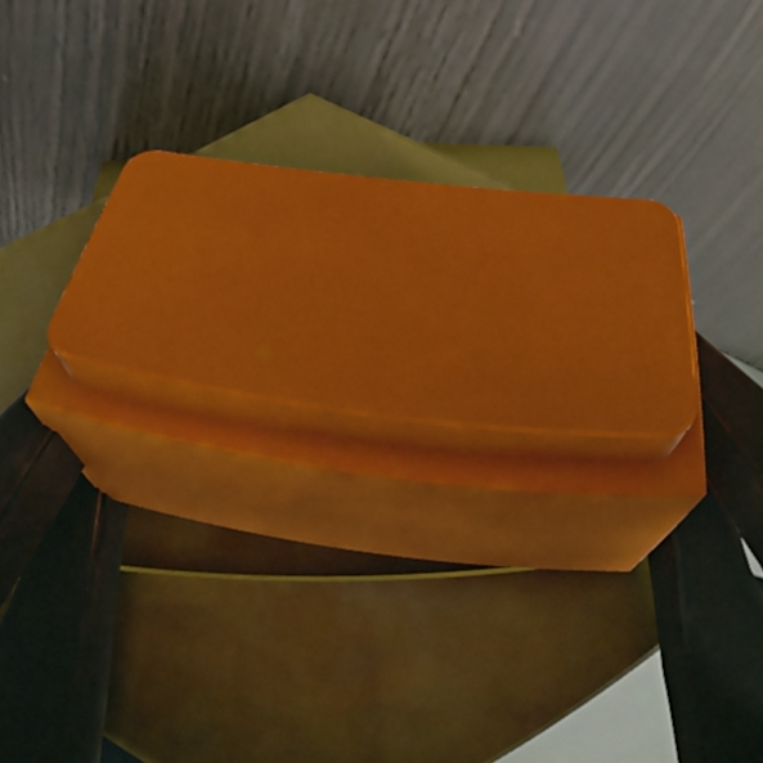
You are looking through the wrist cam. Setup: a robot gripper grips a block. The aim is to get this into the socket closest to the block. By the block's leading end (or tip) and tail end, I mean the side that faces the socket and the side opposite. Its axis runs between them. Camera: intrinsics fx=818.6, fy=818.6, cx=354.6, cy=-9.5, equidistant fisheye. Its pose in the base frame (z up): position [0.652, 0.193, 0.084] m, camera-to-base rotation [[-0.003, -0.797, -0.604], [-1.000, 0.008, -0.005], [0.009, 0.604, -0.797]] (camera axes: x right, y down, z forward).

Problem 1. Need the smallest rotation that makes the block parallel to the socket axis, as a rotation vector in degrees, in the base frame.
[0, -15, 0]

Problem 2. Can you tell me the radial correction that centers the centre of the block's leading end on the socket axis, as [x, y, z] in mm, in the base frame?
[-0.8, 9.8, 2.1]

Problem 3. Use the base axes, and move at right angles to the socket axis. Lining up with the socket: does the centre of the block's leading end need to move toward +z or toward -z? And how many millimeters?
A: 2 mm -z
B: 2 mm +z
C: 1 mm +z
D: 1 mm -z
B

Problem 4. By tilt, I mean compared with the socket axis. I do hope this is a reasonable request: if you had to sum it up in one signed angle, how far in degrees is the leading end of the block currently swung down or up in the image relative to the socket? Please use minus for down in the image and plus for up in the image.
-15°

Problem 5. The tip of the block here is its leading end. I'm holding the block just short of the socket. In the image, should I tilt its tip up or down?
Up

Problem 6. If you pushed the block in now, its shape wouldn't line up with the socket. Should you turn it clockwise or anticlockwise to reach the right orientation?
Turn it anticlockwise.

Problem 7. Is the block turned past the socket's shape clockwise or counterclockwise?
clockwise

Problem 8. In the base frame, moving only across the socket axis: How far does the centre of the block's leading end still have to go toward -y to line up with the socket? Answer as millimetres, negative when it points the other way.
-10

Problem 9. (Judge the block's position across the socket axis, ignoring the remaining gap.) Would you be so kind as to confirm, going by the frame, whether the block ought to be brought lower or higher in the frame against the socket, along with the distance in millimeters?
Lower, 2 mm

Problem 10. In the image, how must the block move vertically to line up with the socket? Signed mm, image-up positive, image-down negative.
-2 mm

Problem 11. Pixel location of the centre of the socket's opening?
(307,453)

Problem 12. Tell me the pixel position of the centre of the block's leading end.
(380,429)

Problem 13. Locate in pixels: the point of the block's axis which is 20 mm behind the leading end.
(378,357)

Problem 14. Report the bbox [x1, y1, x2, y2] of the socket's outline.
[61, 318, 566, 565]

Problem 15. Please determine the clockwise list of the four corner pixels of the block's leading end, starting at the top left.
(177,288), (629,339), (631,571), (101,496)

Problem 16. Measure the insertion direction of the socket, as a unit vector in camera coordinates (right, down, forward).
[0.03, 0.63, 0.77]

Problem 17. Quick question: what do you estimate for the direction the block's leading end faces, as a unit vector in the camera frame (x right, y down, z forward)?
[0.03, 0.81, 0.58]

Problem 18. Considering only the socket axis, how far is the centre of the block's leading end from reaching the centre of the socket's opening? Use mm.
Unclear from nearly end-on: probably 1 to 13 mm. A look from the side would help.

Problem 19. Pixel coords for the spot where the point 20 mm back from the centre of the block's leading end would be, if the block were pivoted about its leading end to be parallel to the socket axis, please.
(379,402)

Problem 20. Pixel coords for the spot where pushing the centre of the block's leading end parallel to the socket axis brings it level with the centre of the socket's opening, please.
(380,436)
